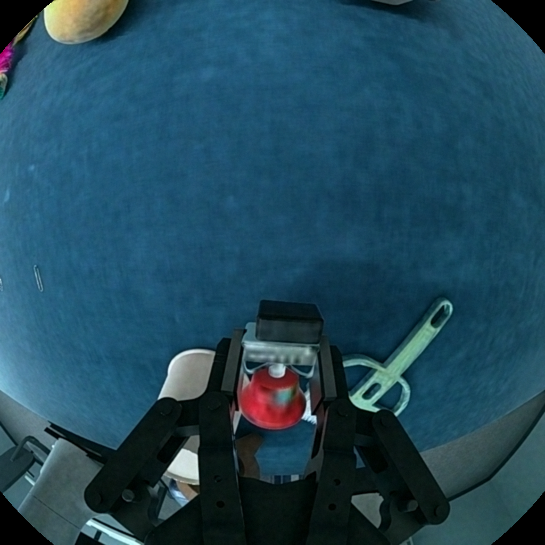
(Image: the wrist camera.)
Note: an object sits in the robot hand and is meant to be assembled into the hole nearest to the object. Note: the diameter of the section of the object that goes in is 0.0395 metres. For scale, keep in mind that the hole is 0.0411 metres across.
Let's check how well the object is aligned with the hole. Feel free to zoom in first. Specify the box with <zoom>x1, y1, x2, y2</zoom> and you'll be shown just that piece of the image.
<zoom>120, 245, 420, 545</zoom>
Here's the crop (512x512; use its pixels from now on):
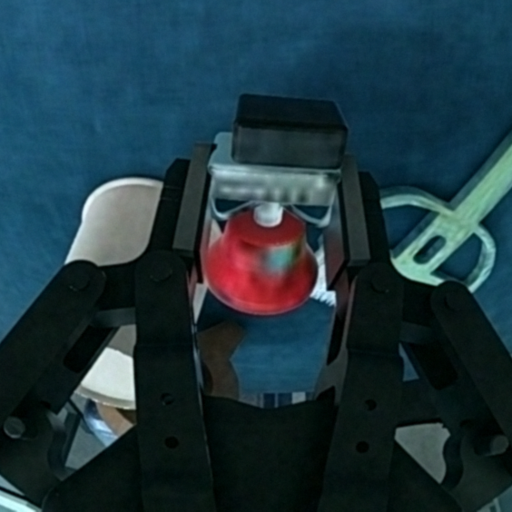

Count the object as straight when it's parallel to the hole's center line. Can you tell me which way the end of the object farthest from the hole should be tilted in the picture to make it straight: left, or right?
Right

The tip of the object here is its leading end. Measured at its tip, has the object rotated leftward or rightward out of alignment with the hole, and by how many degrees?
Rightward, 16°

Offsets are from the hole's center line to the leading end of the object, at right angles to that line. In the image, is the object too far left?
No

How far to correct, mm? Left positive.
7.9 mm

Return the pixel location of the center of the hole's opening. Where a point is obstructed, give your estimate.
(172, 377)

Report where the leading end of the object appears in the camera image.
(260, 275)

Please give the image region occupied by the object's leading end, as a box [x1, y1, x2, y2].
[204, 240, 315, 316]

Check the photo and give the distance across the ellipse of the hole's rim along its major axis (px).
84

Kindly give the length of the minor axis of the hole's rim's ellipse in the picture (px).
66

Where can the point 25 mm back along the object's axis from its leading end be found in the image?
(267, 221)

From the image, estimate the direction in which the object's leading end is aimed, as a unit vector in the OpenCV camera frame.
[-0.09, 0.97, 0.23]

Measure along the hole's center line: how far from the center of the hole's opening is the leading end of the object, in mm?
94.0 mm

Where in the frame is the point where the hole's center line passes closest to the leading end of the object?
(238, 268)

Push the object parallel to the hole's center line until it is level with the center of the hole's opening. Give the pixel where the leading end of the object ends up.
(188, 382)
